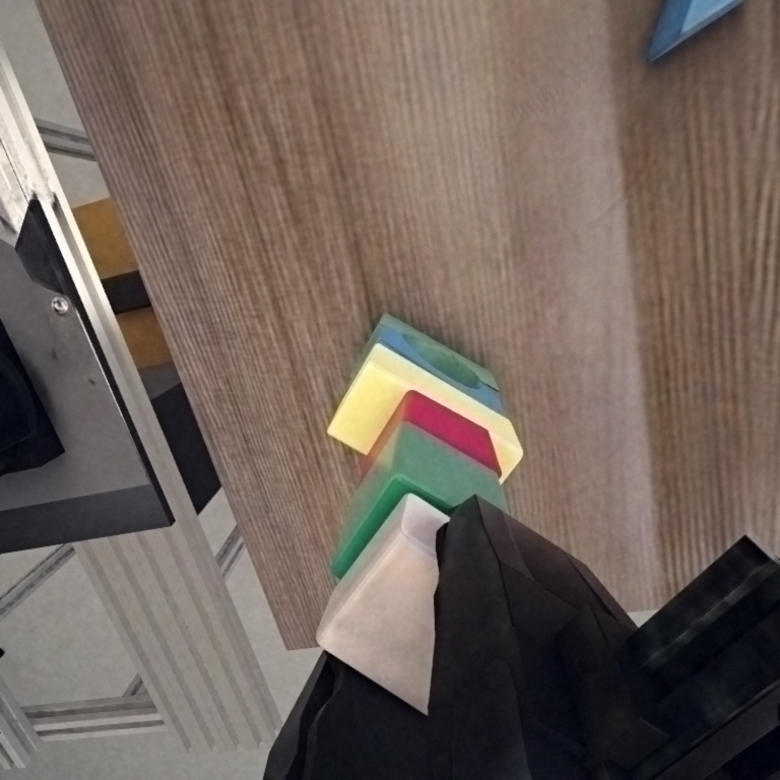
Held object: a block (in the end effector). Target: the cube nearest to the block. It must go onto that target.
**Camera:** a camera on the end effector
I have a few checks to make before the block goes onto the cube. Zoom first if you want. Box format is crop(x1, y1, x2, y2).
crop(300, 390, 630, 720)
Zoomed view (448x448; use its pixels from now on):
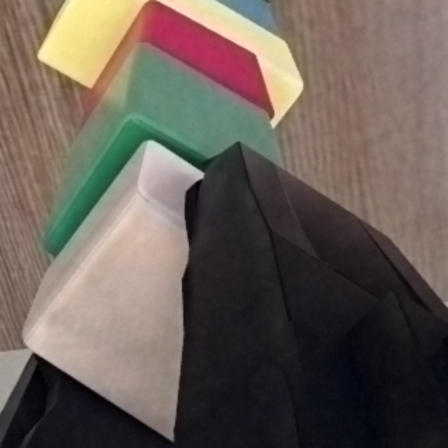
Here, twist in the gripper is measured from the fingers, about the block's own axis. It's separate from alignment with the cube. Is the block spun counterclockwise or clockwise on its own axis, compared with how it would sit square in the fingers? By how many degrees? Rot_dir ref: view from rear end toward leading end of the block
1.4° counterclockwise
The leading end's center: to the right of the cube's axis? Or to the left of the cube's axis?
Right
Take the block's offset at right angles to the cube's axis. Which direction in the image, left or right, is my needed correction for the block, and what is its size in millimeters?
Left, 2.3 mm
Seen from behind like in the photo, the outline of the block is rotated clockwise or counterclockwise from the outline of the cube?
clockwise
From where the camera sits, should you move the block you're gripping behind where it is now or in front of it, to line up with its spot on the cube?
In front
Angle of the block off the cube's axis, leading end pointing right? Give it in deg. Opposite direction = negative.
3.6
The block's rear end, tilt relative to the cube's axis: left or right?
Left
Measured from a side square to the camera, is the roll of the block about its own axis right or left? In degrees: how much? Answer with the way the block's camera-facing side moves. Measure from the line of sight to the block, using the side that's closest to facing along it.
29.1° right
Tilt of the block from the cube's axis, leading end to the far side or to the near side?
Far side
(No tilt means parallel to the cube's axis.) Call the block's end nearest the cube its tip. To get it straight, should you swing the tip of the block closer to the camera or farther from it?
closer
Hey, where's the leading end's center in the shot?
(179, 259)
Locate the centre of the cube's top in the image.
(164, 230)
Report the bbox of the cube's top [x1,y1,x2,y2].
[34, 110, 303, 336]
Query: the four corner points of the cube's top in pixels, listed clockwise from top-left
(129, 110), (303, 209), (195, 336), (34, 251)
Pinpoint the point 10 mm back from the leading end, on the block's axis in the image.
(174, 308)
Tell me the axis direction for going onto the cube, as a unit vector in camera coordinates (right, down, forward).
[0.09, -0.32, 0.94]
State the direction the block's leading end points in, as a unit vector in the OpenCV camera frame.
[0.15, -0.26, 0.95]
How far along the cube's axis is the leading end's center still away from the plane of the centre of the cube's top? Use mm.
3.0 mm
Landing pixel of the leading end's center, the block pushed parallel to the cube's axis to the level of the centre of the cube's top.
(179, 245)
